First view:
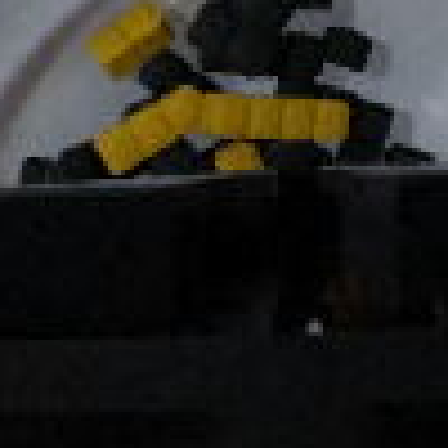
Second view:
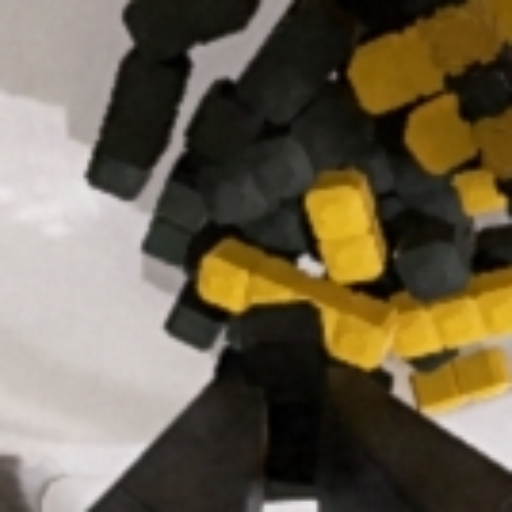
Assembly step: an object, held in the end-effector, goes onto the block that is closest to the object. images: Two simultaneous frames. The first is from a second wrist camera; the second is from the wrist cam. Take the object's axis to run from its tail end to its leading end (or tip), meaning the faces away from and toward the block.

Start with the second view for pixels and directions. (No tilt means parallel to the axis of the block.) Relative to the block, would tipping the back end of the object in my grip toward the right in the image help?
No
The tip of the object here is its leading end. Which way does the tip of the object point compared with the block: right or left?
Left
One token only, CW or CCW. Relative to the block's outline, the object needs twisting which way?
CCW
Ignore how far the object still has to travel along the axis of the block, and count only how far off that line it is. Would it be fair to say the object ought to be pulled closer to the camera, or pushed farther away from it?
pulled
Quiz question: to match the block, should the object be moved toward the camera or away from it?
Toward it
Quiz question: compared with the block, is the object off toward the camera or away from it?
Away from it
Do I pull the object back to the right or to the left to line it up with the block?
right
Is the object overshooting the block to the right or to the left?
left
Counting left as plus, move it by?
-2 mm
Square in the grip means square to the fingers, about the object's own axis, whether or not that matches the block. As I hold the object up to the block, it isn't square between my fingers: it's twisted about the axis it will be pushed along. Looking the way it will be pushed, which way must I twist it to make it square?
Clockwise
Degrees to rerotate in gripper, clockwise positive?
+5°
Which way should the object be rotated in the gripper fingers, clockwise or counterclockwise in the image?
Clockwise
